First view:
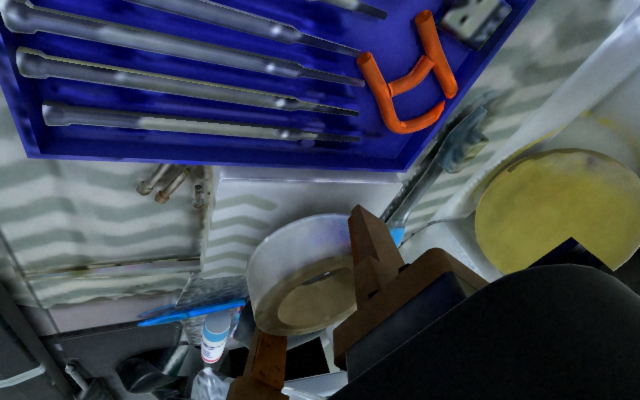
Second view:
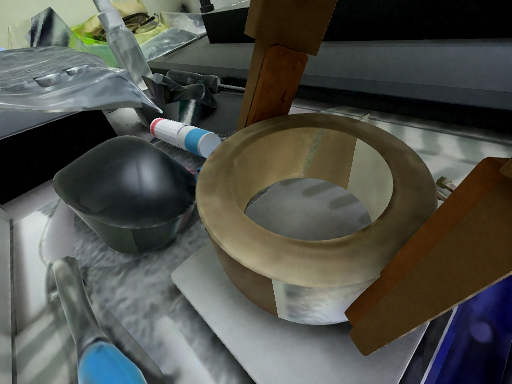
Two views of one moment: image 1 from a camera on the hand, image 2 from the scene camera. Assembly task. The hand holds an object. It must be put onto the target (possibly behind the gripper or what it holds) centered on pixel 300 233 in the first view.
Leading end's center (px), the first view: [309, 258]
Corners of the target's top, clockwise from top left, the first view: [218, 178], [406, 183], [344, 263], [200, 280]
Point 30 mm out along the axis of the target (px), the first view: [321, 298]
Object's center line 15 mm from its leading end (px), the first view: [321, 289]
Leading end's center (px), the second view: [304, 222]
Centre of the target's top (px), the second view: [317, 246]
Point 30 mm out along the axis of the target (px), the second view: [308, 170]
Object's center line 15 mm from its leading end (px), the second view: [305, 184]
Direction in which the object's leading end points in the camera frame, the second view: [0.12, 0.69, 0.71]
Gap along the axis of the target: 11.5 mm
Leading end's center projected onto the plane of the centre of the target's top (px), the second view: [308, 246]
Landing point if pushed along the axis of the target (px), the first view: [302, 236]
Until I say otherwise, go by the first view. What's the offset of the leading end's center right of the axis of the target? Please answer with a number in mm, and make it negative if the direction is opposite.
0.4
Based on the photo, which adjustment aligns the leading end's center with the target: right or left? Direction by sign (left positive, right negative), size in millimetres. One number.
0.4
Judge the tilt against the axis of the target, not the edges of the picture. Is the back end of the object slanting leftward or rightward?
It slants rightward.
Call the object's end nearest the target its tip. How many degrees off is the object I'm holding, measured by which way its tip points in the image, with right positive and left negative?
-3°
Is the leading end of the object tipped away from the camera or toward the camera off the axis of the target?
Away
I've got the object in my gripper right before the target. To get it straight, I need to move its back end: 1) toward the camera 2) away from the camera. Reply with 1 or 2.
2
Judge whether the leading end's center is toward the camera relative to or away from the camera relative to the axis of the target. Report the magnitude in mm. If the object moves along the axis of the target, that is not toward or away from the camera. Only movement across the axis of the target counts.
Away, 2.6 mm
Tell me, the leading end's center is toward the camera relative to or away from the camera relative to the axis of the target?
Away
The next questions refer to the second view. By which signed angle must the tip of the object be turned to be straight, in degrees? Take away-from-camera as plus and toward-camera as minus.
-4°
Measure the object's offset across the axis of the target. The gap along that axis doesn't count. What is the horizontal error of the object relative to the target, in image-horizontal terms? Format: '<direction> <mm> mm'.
left 2.6 mm
